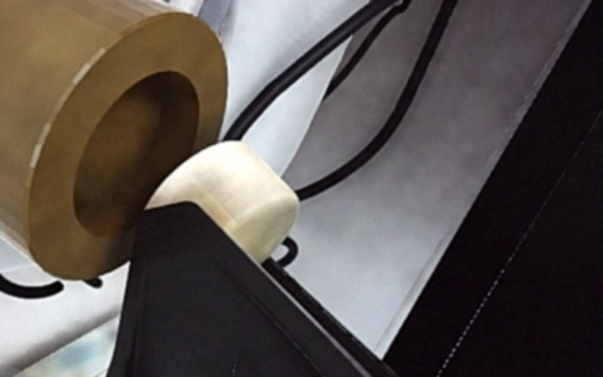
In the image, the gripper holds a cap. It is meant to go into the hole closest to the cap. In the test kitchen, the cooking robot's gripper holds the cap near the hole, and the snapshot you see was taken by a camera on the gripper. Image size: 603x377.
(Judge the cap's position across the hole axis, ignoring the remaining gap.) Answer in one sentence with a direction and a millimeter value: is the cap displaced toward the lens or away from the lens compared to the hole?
It is displaced 18.0 mm away from the lens.

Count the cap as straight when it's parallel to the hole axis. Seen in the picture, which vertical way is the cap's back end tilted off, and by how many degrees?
Down, 16°
